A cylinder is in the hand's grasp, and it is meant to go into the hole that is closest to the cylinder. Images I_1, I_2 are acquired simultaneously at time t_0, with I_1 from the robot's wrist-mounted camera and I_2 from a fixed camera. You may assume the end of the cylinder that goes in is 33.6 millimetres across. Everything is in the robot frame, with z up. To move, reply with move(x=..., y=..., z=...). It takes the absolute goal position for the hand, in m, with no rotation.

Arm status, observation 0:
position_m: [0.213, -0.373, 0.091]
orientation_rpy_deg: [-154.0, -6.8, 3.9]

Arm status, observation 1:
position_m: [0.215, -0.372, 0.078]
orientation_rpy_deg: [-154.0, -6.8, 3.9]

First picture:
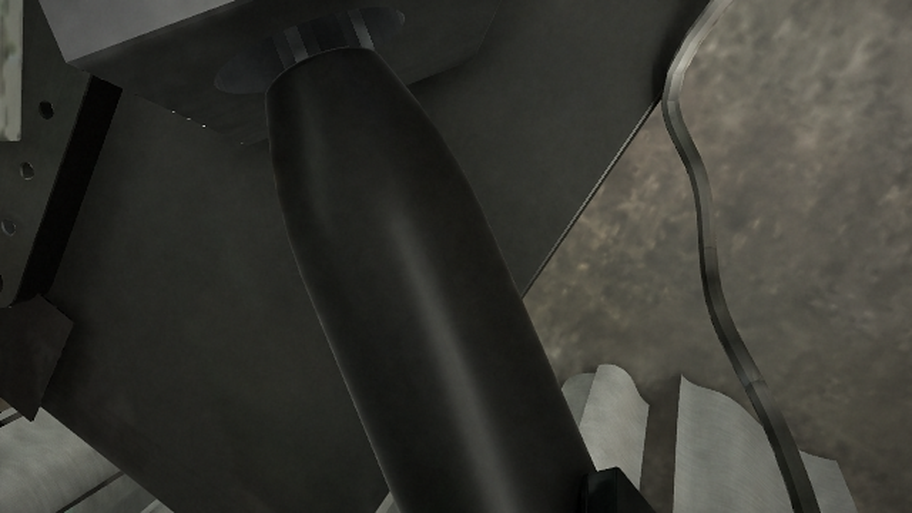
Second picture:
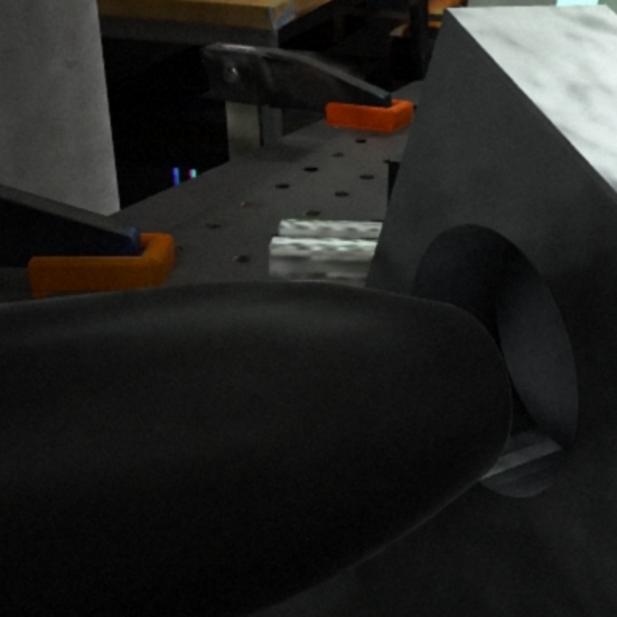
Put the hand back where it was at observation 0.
move(x=0.213, y=-0.373, z=0.091)

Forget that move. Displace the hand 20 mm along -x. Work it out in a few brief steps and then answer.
Now at [0.215, -0.372, 0.078]
Move by [-0.020, 0.000, 0.000]
x: 0.215 - 0.020 = 0.195
y: -0.372 + 0.000 = -0.372
z: 0.078 + 0.000 = 0.078
=> move(x=0.195, y=-0.372, z=0.078)
